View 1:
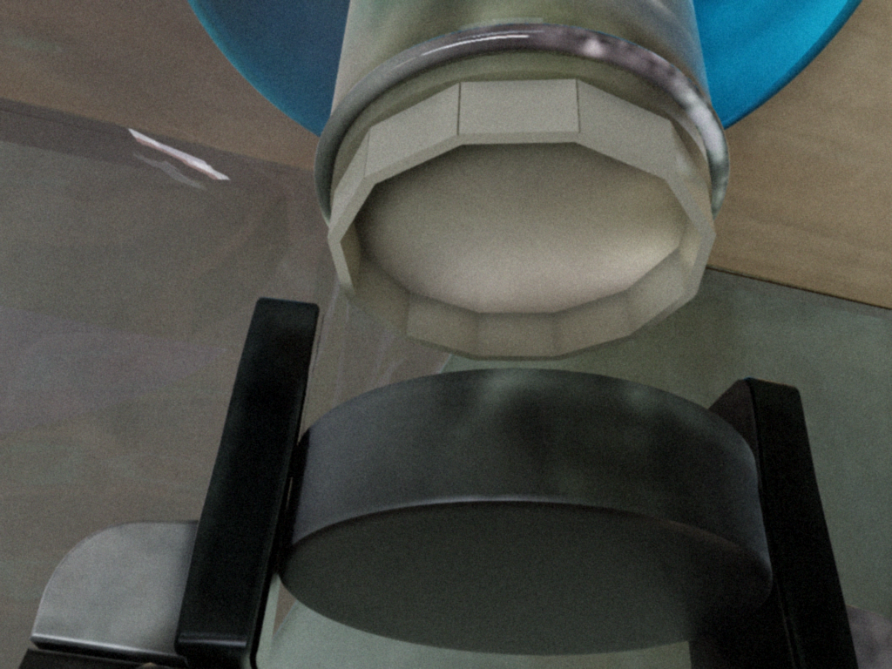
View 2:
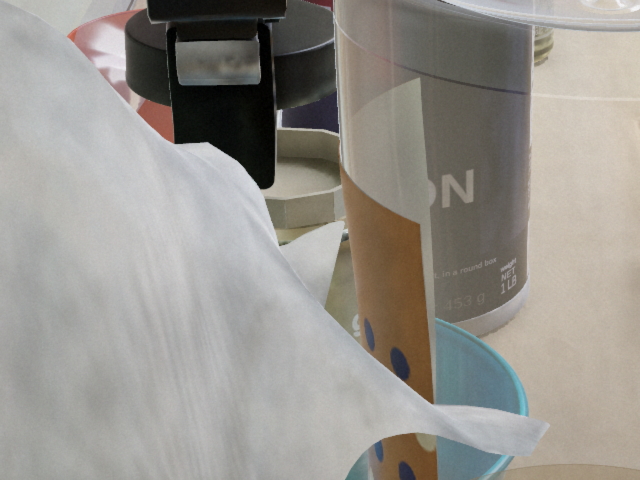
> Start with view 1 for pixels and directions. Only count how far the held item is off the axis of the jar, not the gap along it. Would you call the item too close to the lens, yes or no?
No
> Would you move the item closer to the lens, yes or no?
Yes
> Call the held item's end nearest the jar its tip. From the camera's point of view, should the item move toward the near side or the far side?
Toward the near side.
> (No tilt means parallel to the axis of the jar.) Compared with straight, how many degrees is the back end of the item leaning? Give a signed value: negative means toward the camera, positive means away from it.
-3°
